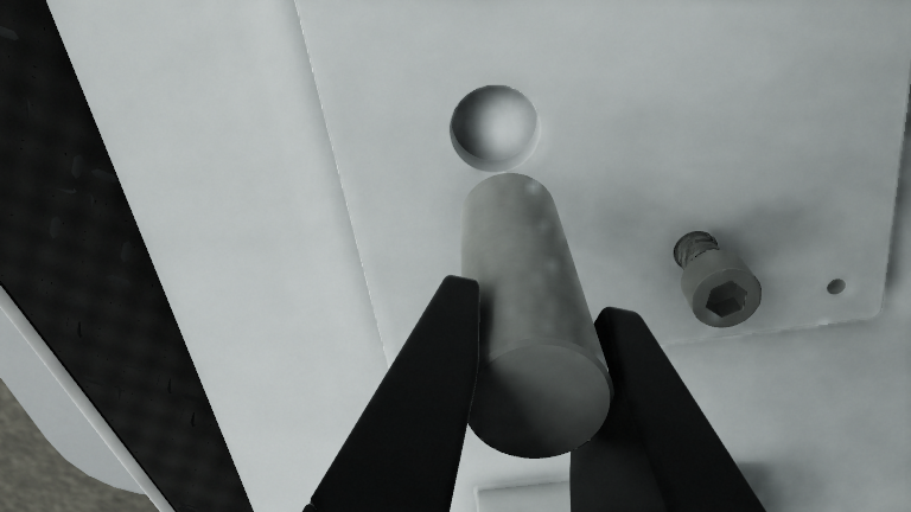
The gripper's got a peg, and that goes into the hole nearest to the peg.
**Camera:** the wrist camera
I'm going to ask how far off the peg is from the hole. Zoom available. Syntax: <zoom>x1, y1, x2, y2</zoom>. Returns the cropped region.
<zoom>250, 2, 760, 512</zoom>
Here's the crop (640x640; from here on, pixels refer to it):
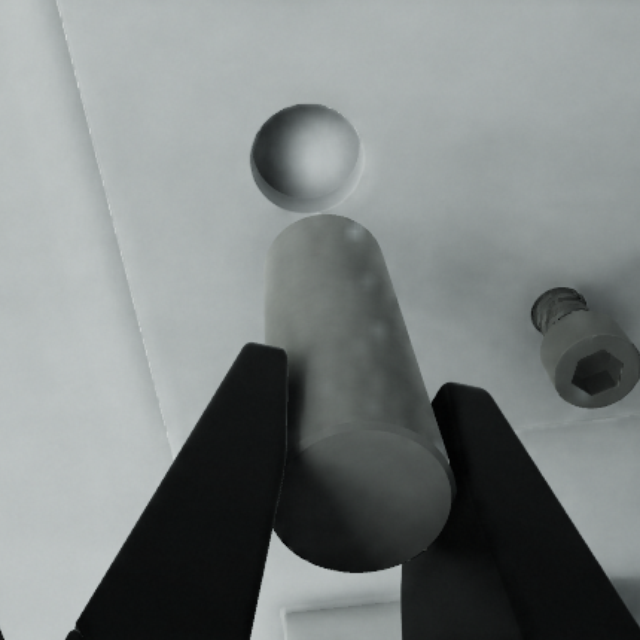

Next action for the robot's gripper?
Shift the peg 0.6 mm left and 8.0 mm closer to the camera. Then push it straight in.
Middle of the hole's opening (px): (307, 160)
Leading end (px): (323, 269)
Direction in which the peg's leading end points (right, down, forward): [0.00, -0.45, 0.89]
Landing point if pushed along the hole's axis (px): (316, 209)
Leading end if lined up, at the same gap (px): (312, 214)
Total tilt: 1°
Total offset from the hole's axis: 8.1 mm
